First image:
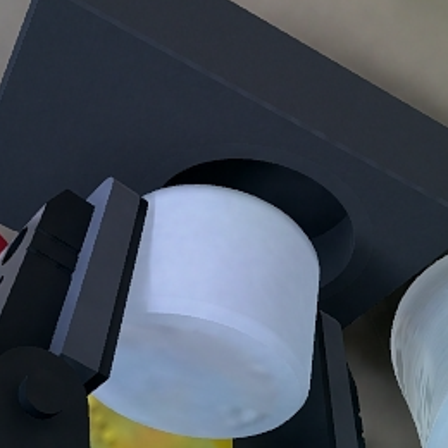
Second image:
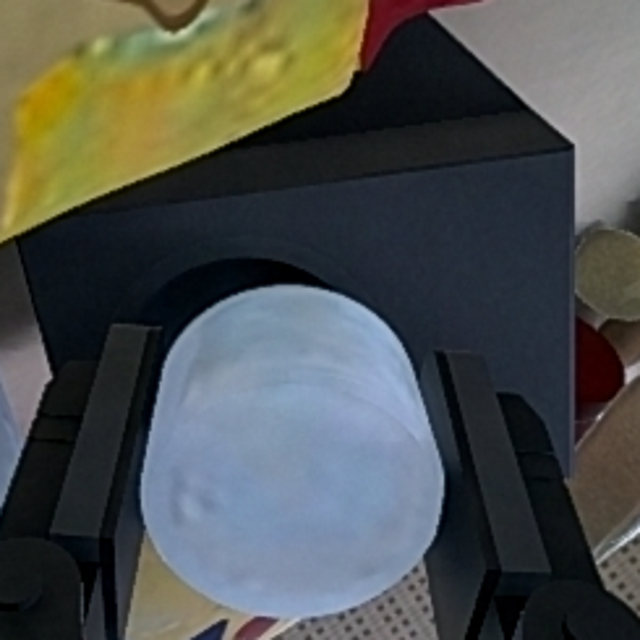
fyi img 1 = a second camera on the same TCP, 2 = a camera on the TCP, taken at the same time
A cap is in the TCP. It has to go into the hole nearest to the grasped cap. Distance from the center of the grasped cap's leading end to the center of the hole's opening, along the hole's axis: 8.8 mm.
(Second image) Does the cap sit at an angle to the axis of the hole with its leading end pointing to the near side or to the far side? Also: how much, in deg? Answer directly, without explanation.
0 degrees
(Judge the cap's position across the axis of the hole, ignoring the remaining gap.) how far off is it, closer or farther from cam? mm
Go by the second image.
closer, 0.7 mm
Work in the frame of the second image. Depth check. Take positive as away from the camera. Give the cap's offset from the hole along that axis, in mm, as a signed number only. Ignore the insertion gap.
-0.7
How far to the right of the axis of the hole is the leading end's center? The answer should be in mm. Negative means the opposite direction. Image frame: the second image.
+6.0
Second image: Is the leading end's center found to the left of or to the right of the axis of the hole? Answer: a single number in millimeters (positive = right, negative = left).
+6.0
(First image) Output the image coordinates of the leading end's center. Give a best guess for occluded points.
[213, 258]
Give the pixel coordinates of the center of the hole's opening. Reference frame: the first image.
[250, 235]
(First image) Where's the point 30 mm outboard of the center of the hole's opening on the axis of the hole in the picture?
[222, 376]
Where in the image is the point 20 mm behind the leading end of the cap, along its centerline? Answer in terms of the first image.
[191, 355]
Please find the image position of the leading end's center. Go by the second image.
[286, 396]
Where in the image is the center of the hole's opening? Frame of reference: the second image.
[246, 371]
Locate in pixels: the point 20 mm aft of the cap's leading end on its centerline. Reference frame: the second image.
[291, 482]
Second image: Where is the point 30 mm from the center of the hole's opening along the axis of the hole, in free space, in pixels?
[244, 493]
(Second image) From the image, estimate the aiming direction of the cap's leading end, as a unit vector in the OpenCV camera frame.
[0.01, -0.40, 0.92]
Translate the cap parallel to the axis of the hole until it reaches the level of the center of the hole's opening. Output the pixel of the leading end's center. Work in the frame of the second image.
[284, 366]
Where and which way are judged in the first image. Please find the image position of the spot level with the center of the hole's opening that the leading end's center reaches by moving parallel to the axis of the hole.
[222, 222]
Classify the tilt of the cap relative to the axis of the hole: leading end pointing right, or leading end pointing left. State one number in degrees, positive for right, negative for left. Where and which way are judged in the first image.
0
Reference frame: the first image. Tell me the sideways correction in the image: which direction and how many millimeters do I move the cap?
Right, 5.6 mm
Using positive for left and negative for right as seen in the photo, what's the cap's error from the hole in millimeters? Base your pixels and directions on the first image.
+5.6 mm
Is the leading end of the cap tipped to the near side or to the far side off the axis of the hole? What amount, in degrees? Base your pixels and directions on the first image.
0 degrees
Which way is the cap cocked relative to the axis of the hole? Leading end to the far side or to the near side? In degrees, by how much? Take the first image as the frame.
0 degrees
